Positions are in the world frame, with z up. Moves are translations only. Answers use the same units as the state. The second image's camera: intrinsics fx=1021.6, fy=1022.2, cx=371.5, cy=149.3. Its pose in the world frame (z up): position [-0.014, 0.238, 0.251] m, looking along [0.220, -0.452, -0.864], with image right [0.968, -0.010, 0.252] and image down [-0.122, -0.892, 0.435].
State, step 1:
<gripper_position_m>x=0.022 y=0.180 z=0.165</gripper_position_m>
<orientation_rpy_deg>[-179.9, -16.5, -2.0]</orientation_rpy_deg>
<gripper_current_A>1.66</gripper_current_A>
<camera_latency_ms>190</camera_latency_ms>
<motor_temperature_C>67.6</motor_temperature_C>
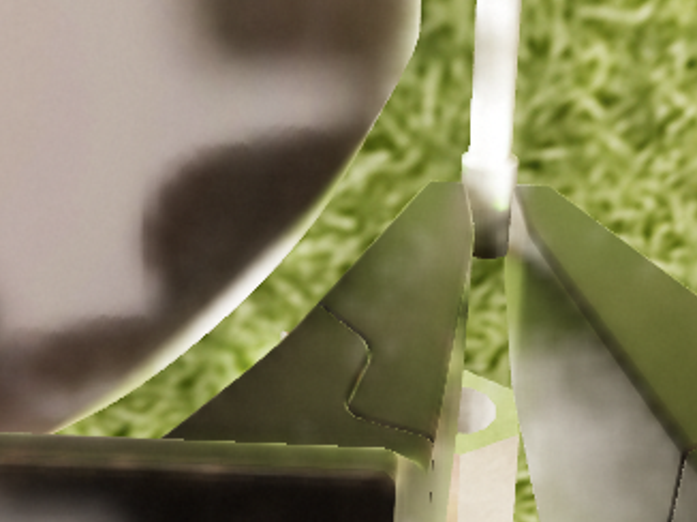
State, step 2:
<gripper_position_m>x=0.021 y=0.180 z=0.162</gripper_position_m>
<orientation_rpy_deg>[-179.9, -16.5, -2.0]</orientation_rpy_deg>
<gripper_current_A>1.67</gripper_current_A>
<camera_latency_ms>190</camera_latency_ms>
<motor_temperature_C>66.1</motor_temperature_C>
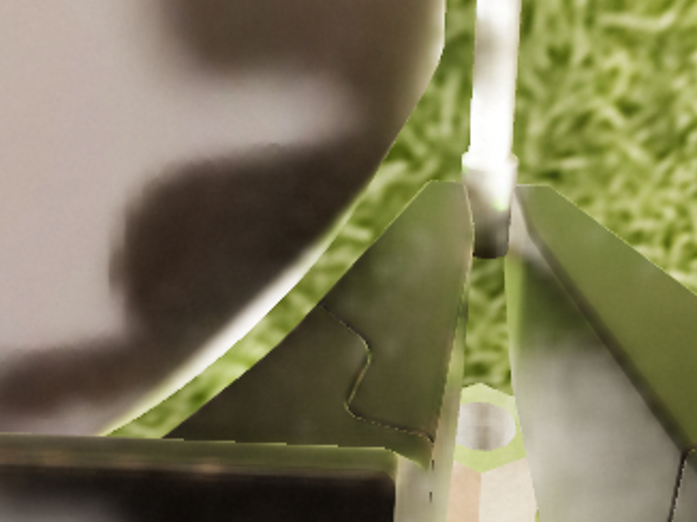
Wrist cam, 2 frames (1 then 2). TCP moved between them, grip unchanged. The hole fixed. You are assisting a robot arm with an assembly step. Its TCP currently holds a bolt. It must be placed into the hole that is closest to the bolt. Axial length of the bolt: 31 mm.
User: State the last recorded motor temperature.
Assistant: 66.1 C
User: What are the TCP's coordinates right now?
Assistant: x=0.021 y=0.180 z=0.162
